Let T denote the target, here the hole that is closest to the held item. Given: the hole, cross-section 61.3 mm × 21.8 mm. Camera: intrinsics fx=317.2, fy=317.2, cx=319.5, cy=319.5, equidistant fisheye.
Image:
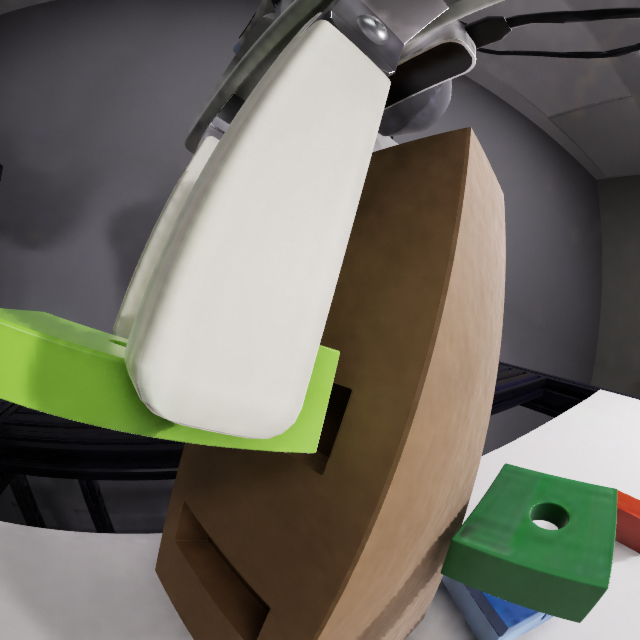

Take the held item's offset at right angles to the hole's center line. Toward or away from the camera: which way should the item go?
Away from the camera
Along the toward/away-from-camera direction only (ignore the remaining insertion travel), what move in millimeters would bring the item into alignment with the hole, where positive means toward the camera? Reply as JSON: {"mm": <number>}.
{"mm": -8.5}
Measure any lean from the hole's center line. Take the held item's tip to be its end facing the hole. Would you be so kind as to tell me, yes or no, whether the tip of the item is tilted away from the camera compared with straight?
No
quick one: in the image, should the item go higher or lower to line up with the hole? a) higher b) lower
b
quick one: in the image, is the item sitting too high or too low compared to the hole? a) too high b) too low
a
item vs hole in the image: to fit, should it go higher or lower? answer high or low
low
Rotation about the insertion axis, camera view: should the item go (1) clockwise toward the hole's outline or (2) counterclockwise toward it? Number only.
1
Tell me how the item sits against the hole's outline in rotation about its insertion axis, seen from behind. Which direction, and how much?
Counterclockwise, 3.1 degrees
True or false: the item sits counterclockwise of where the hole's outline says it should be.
True.
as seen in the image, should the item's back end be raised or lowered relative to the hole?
it should be raised.
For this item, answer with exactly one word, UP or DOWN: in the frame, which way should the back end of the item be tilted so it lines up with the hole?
UP
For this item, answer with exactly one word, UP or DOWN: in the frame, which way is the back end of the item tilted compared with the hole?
DOWN
